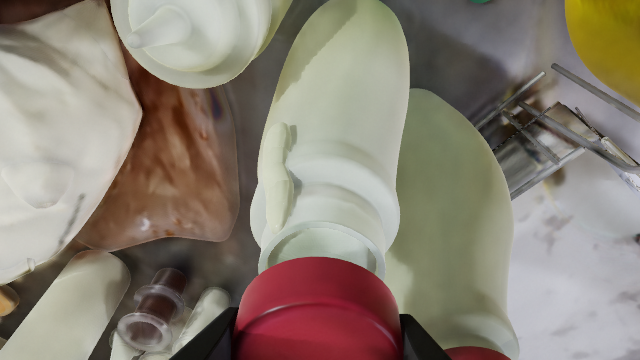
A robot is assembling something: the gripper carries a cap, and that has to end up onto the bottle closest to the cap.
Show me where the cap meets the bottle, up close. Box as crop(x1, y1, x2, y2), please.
crop(230, 140, 450, 360)
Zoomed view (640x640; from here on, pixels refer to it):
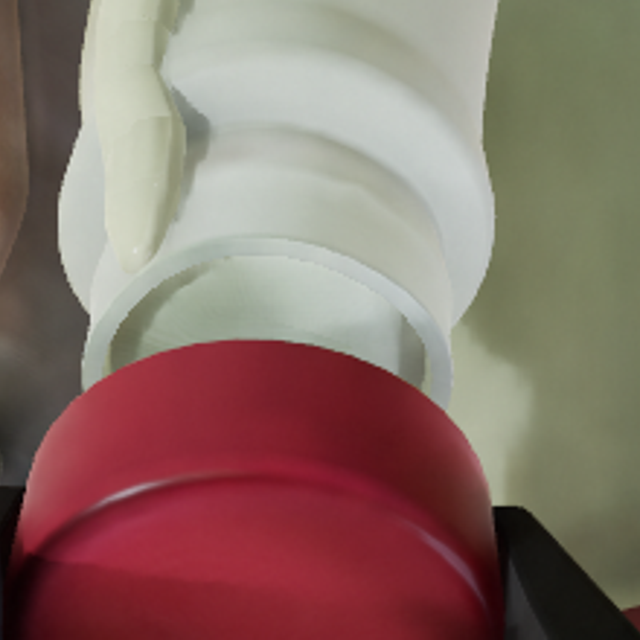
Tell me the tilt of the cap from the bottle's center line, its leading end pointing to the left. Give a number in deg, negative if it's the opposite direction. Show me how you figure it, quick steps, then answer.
Leading end at [258, 519]
10 mm back along its center line: [252, 620]
If it were straight, that would be at [252, 623]
The difference has a component of 0.0 px to the right
At about 13.19 px/mm, that's 0.0 / 13.19 = 0.0 mm
Its tail end leans asin(0.0 / 10) = 0° that way
Answer: 0
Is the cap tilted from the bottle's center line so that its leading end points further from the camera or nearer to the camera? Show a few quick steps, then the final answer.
Leading end at [258, 519]
10 mm back along its center line: [252, 620]
If it were straight, that would be at [252, 623]
The difference has a component of 3.1 px nearer to the camera
At about 8.59 px/mm, that's 3.1 / 8.59 = 0.4 mm
Its tail end leans asin(0.4 / 10) = 2° that way, so its leading end points further from the camera
Answer: further
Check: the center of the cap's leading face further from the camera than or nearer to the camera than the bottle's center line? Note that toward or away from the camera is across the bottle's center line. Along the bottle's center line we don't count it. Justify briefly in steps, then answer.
Leading end at [258, 519], bottle at [260, 385]
Gap along the axis ≈ 12.1 mm
Pushed straight on, it lands at [263, 415]
Its miss has a component of 29.2 px further from the camera
Scale that way ≈ 8.24 px/mm
Offset = 29.2 / 8.24 = 3.5 mm
Answer: further
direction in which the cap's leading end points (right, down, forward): [0.04, -0.49, 0.87]
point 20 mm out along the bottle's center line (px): [249, 569]
